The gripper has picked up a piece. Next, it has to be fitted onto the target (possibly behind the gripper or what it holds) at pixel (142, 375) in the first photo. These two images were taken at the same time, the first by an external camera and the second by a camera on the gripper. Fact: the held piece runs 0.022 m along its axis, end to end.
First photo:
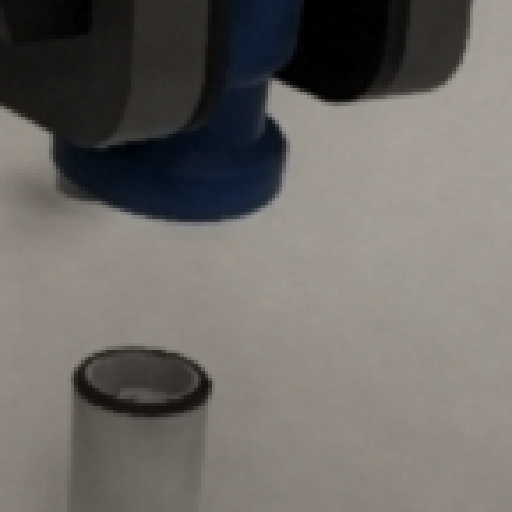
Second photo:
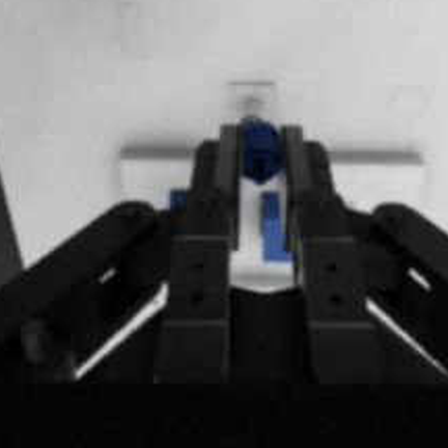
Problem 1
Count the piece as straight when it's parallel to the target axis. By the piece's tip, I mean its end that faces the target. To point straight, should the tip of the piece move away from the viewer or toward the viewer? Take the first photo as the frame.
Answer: toward
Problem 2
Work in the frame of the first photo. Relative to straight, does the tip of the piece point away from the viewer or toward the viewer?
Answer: away
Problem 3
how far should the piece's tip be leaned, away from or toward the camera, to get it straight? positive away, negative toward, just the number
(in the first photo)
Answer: -4°
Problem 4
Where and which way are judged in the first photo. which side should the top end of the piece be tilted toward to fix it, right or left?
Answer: left
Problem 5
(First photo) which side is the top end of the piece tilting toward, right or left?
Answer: right
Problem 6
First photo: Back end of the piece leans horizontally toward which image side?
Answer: Right
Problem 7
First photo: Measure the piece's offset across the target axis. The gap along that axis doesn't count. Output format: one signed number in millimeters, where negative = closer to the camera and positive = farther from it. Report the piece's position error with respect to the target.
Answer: 4
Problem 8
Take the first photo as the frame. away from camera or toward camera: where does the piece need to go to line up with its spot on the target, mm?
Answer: toward camera, 4 mm
